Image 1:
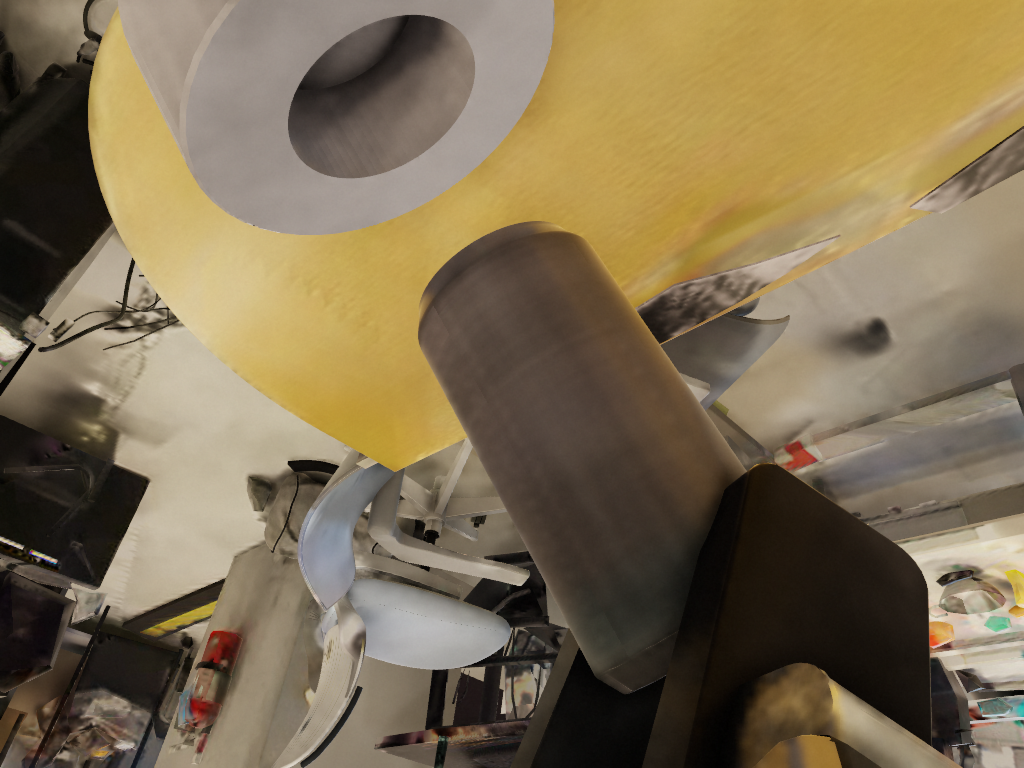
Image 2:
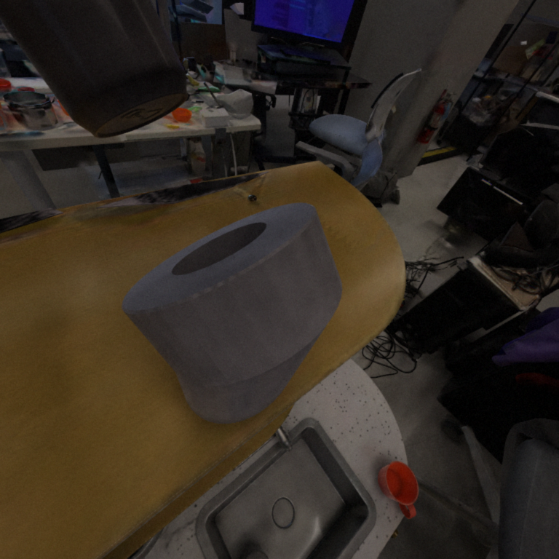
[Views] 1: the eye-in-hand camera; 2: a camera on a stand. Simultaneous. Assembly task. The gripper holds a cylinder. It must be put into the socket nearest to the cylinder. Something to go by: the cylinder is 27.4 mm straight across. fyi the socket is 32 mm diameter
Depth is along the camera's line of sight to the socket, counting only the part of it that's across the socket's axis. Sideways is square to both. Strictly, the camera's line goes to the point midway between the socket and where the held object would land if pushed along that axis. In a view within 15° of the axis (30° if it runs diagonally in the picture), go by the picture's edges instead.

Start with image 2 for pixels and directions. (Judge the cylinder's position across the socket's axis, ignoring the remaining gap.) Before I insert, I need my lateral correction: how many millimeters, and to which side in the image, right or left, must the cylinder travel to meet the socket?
0.7 mm, right
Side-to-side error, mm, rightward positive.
-0.7 mm
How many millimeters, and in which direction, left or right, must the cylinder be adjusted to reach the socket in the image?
0.7 mm, right
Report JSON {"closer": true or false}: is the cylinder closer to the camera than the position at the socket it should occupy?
{"closer": true}
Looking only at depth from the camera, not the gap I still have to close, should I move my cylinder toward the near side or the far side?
Toward the far side.
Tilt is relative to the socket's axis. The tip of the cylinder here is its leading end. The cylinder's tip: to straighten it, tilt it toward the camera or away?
Toward, by 5°.
